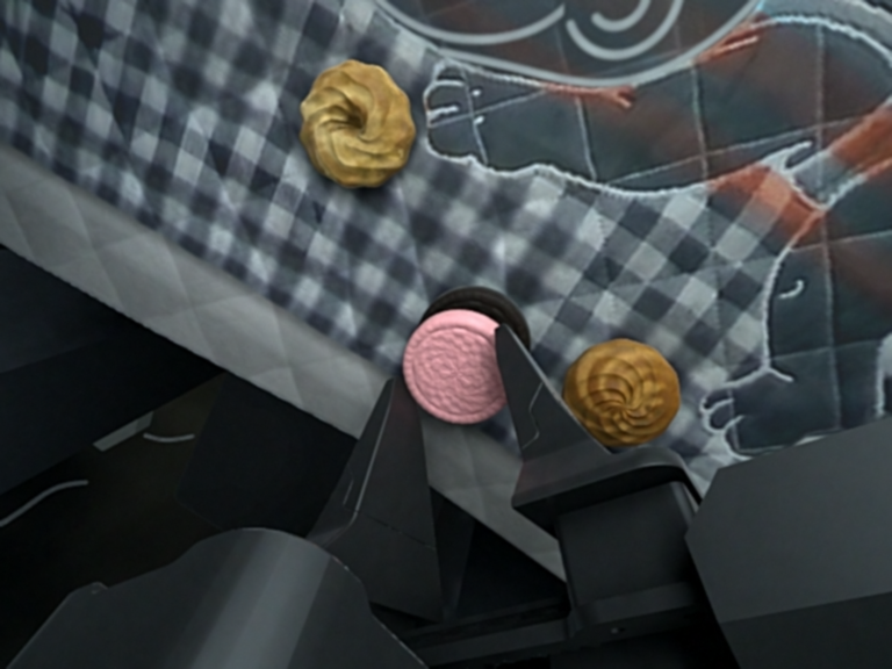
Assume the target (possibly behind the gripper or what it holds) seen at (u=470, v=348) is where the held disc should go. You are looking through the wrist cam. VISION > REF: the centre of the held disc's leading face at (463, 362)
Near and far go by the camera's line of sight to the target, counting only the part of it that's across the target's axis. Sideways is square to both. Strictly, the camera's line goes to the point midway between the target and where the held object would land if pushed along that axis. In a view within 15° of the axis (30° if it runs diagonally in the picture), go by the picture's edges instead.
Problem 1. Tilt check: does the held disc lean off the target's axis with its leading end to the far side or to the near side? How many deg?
3.9° to the near side
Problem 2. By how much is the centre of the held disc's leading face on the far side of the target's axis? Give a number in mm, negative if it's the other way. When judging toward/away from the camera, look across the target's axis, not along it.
+5
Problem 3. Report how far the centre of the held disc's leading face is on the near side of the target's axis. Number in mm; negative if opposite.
-5
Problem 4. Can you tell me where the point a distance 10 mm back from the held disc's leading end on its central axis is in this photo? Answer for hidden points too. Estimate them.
(456, 373)
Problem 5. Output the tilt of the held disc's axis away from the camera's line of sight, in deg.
25.3
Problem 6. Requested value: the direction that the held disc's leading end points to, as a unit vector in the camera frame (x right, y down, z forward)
[0.24, -0.32, 0.92]
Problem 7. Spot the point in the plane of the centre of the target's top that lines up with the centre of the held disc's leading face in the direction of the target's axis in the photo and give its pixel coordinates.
(464, 360)
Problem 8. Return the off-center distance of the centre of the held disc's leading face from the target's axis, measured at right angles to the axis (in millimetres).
5
